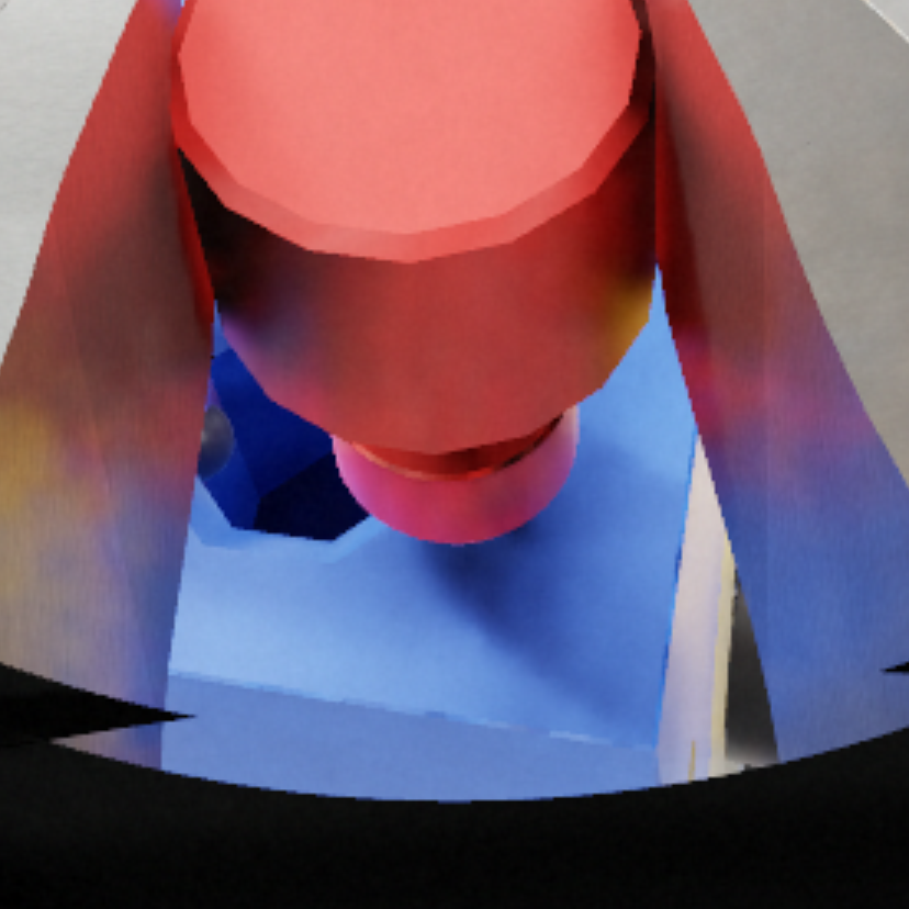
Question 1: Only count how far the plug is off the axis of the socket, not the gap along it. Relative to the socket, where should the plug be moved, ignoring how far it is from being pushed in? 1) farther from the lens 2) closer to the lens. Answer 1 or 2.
1
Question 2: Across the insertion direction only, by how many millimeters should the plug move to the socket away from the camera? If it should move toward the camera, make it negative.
+8.7 mm
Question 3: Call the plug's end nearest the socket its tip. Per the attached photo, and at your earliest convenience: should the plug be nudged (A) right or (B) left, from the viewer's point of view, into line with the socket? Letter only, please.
B
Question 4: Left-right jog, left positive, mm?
8.9 mm
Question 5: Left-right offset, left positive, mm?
-8.9 mm
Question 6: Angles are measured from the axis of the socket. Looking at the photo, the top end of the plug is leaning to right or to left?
right
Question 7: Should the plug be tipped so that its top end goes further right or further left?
left
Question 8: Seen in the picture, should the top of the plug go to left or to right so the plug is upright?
left
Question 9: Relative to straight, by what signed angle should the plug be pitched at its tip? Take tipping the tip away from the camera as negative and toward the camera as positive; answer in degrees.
-2°
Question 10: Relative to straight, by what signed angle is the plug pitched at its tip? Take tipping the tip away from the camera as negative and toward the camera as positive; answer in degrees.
+2°
